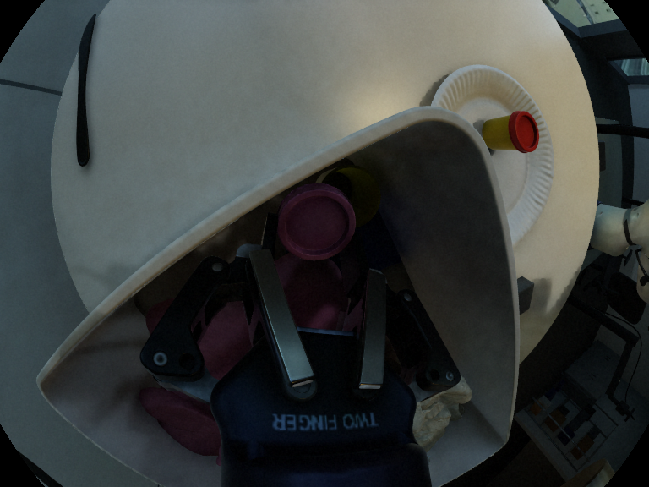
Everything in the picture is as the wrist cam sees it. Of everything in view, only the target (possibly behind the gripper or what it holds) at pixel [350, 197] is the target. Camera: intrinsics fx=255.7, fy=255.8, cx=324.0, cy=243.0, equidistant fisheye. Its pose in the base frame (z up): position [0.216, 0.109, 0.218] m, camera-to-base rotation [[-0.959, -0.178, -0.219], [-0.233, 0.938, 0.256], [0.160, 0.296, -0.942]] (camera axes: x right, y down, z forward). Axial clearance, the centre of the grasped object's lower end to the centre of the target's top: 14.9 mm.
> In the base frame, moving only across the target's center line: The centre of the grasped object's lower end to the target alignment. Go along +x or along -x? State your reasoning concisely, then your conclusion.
Move right ≈ 26.1 mm, along [-0.97, -0.24, 0.00]
Move toward the bottom of the picture ≈ -12.5 mm, along [-0.24, 0.97, 0.00]
x: 26.1 × -0.97 + -12.5 × -0.24 = -22.3 mm
So: -x

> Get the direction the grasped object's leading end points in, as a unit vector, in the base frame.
[0.05, -0.19, -0.98]

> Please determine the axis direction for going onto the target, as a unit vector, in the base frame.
[0.00, 0.00, -1.00]

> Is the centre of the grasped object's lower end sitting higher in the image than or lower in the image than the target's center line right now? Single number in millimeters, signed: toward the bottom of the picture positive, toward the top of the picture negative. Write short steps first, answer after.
Leading end at [315, 221], target at [350, 197]
Gap along the axis ≈ 14.9 mm
Pushed straight on, it lands at [312, 216]
Its miss has a component of 18.0 px toward the bottom of the picture
Scale that way ≈ 1.45 px/mm
Offset = 18.0 / 1.45 = 12.4 mm
So: +12.4

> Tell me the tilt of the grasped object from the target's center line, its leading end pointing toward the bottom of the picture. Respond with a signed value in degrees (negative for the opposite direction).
-12

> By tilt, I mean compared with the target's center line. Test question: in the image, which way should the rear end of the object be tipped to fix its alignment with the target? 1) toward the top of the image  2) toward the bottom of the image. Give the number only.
1
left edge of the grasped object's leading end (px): [275, 222]
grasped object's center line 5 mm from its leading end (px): [316, 224]
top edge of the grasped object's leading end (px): [316, 182]
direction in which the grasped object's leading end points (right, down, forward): [-0.16, -0.48, 0.86]
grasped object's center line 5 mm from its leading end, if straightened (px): [316, 222]
